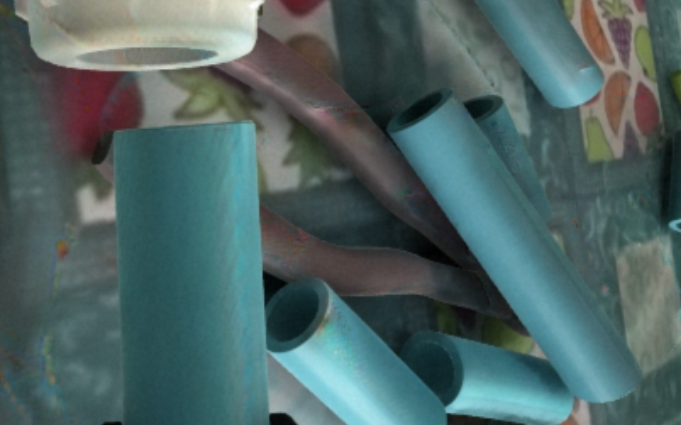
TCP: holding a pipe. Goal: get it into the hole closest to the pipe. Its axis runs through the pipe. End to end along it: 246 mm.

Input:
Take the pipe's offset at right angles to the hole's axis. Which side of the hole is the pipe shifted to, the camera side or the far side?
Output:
The camera side, 7.3 mm.
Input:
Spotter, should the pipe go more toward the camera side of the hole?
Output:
No
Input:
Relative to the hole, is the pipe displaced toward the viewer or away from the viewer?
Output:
Toward the viewer
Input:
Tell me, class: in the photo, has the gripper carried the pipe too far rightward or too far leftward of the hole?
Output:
It has carried it too far rightward.
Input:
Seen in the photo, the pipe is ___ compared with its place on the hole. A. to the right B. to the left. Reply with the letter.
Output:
A
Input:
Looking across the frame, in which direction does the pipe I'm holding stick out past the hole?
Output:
To the right.
